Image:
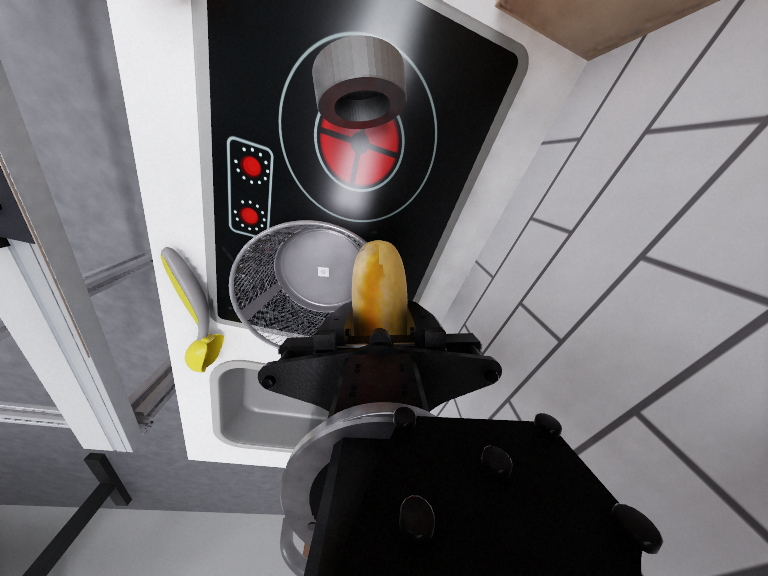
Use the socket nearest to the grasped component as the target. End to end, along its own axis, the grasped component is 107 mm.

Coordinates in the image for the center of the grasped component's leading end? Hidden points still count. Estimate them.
[377, 240]
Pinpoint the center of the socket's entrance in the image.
[362, 107]
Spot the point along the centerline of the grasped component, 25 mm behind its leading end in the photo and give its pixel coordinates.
[379, 279]
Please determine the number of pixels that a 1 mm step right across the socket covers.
1.9
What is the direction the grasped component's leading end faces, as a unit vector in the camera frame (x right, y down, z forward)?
[-0.03, -0.98, -0.21]
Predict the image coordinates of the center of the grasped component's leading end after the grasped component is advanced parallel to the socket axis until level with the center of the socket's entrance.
[364, 116]
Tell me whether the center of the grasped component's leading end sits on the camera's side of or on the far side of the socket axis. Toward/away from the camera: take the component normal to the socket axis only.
Far side
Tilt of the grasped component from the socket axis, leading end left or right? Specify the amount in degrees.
5° right
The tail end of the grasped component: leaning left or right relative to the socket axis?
Left
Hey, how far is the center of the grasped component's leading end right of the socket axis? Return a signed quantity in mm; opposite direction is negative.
0.2
